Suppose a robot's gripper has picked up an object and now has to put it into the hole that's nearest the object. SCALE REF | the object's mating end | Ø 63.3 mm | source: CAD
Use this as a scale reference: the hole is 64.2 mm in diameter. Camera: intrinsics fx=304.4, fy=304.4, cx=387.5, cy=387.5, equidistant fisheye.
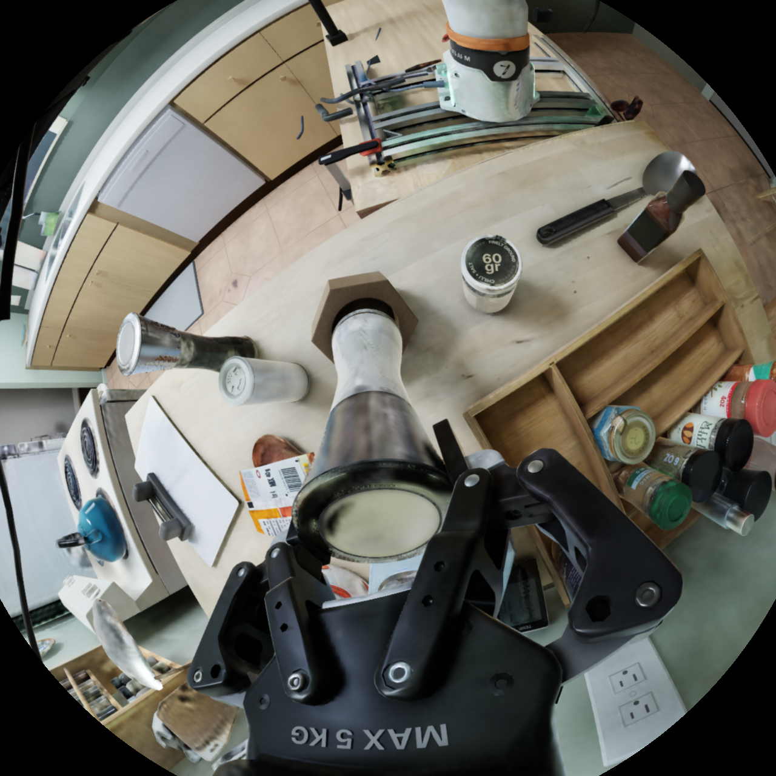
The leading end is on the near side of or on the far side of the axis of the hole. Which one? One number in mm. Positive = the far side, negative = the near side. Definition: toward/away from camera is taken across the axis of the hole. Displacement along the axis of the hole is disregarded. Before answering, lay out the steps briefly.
Leading end at [366, 342], hole at [365, 330]
Gap along the axis ≈ 16.6 mm
Pushed straight in, it lands at [364, 335]
Its miss has a component of 4.2 px to the far side
Scale that way ≈ 0.97 px/mm
Offset = 4.2 / 0.97 = 4.3 mm
Answer: +4.3

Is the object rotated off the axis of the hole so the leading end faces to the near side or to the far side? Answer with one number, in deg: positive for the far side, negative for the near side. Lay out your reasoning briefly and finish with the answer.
If it were straight, the object would be seen about 26° from end-on
It's seen about 20° from end-on
Its back end leans 26 - 20 = 6° to the near side, so its leading end points to the far side
Answer: +6

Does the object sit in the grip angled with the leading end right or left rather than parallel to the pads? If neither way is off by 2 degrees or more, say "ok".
ok

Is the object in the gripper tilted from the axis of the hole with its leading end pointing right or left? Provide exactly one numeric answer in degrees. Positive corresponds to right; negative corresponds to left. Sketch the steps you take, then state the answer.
Leading end at [366, 342]
50 mm back along its center line: [368, 366]
If it were straight, that would be at [377, 369]
The difference has a component of 7.1 px left
At about 1.34 px/mm, that's 7.1 / 1.34 = 5.3 mm
Its back end leans asin(5.3 / 50) = 6° that way, so its leading end points right
Answer: +6

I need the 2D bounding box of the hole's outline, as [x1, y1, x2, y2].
[331, 297, 398, 360]

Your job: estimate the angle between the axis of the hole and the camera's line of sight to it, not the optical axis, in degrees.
23 degrees

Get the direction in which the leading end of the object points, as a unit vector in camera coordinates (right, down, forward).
[-0.08, -0.48, 0.87]

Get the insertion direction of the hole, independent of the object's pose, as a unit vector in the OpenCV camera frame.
[-0.22, -0.53, 0.82]
